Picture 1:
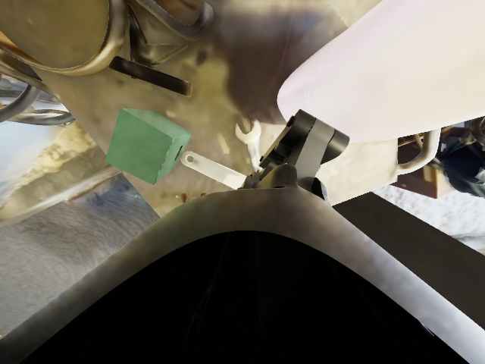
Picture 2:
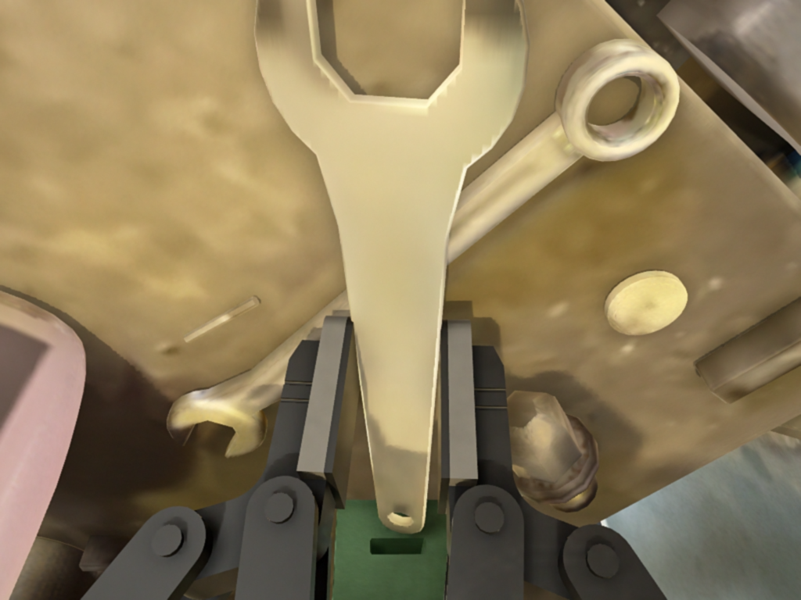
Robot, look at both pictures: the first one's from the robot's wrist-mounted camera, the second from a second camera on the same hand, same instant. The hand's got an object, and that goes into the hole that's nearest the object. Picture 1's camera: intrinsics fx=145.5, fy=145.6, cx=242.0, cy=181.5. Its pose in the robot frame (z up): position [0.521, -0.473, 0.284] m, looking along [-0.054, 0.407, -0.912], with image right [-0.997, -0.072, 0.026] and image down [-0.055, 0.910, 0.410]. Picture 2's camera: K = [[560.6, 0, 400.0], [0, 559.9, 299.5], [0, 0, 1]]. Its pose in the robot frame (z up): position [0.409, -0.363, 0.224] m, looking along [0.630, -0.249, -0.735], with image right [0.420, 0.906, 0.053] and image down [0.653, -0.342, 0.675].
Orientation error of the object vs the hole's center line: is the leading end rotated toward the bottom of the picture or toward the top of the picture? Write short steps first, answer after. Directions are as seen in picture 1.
Leading end at x=180, y=154
50 mm back along its center line: x=226, y=175
If it were straight, that would be at x=224, y=179
The difference has a component of 3.5 px toward the top of the picture
At about 0.93 px/mm, that's 3.5 / 0.93 = 3.8 mm
Its back end leans asin(3.8 / 50) = 4° that way, so its leading end points toward the bottom of the picture
So: Down
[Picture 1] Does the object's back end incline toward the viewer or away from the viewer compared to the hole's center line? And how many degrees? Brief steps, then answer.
If it were straight, the object would be seen about 79° from end-on
It's seen about 78° from end-on
Its back end leans 79 - 78 = 1° toward the viewer, so its leading end points away from the viewer
So: 1° toward
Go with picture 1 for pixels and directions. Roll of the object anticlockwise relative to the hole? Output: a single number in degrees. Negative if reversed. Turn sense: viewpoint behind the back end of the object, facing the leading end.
-14
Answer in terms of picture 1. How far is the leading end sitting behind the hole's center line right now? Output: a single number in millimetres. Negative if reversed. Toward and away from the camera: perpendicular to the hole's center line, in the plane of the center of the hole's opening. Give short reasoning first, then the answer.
Picture 1: leading end at x=180, y=154, hole at x=178, y=153
Picture 2: leading end at x=402, y=529, hole at x=398, y=546
Let g be the gap along the axis, d the offset away from picture 1's camera, and s the offset downward in picture 1
s ≈ -0.6 mm
In picture 1 it looks 2.3 mm out along the axis: 0.98 g + 0.2 d = 2.3
In picture 2 it looks 5.2 mm out along the axis: 0.41 g + 0.89 d - 0.19 s = 5.2
Solving: g = 1.3 mm, d = 5.1 mm
So: 5.1
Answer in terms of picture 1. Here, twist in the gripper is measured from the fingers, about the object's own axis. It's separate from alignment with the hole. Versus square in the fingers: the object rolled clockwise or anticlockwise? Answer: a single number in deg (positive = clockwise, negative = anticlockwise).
9
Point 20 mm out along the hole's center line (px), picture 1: x=197, y=164
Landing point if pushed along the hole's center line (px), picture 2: x=401, y=531
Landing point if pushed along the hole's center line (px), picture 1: x=179, y=153
